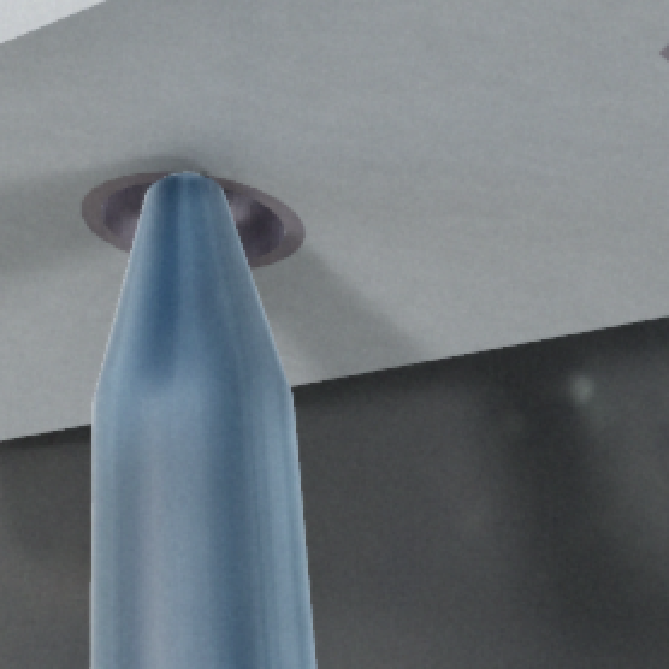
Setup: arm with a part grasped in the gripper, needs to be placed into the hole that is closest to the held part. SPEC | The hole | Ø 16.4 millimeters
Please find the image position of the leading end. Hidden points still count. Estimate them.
[184, 186]

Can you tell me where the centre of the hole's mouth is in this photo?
[192, 223]

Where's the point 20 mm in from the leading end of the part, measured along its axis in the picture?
[193, 416]

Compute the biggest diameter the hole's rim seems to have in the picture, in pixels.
185

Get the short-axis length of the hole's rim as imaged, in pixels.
78

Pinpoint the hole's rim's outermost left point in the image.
[100, 211]

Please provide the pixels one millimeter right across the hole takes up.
11.3

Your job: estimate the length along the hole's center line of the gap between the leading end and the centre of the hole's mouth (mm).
1.9

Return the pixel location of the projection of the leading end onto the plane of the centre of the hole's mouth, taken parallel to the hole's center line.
[187, 165]

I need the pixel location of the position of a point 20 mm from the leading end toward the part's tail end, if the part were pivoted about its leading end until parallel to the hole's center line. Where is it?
[152, 429]

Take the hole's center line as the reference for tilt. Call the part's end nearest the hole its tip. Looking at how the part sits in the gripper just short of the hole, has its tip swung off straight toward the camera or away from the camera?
Its tip has swung 9° away from the camera.

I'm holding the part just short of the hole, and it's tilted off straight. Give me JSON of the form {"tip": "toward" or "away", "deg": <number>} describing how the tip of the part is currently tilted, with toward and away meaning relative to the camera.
{"tip": "away", "deg": 9}

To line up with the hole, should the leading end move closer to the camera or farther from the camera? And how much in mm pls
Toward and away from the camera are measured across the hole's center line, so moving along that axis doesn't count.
11.3 mm farther

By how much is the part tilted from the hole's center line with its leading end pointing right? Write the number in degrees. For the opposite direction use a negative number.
-8

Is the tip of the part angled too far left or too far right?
Too far left
